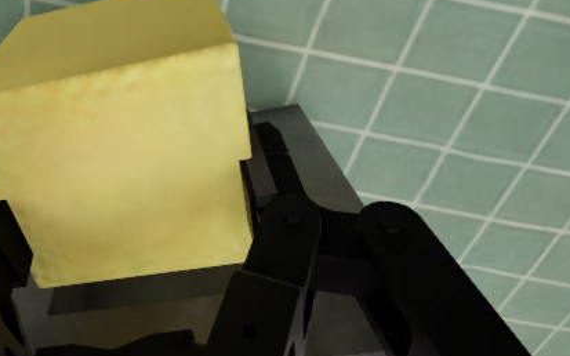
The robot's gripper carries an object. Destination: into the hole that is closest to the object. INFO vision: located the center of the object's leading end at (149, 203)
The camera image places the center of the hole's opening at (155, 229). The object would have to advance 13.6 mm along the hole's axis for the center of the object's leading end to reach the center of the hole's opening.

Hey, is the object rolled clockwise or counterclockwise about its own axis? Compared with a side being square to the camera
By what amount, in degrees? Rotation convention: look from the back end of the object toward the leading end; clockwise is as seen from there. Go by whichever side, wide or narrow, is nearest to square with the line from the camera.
clockwise, 11°

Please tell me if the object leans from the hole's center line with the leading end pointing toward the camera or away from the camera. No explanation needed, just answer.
away
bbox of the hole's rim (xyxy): [46, 166, 270, 316]
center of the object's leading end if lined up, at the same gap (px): (148, 202)
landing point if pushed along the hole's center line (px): (156, 231)
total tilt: 3°
